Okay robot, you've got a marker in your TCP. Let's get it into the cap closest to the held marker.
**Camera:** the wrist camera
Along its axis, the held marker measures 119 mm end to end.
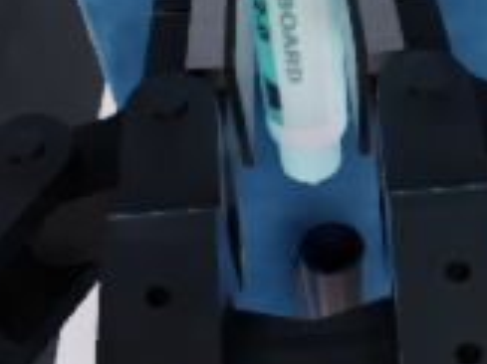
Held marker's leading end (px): (313, 180)
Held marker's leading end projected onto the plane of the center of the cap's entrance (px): (322, 256)
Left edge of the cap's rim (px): (302, 250)

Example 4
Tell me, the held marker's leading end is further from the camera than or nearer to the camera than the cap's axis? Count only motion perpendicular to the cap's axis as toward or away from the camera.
Nearer

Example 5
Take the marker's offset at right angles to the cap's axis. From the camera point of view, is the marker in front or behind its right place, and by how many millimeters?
In front, 2.4 mm
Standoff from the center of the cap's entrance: 29.4 mm

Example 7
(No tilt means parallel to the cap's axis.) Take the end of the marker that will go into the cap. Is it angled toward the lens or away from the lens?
Away from the lens

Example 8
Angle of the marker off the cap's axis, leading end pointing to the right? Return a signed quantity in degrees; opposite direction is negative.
0
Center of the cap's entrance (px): (331, 247)
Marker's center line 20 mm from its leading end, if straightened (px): (306, 117)
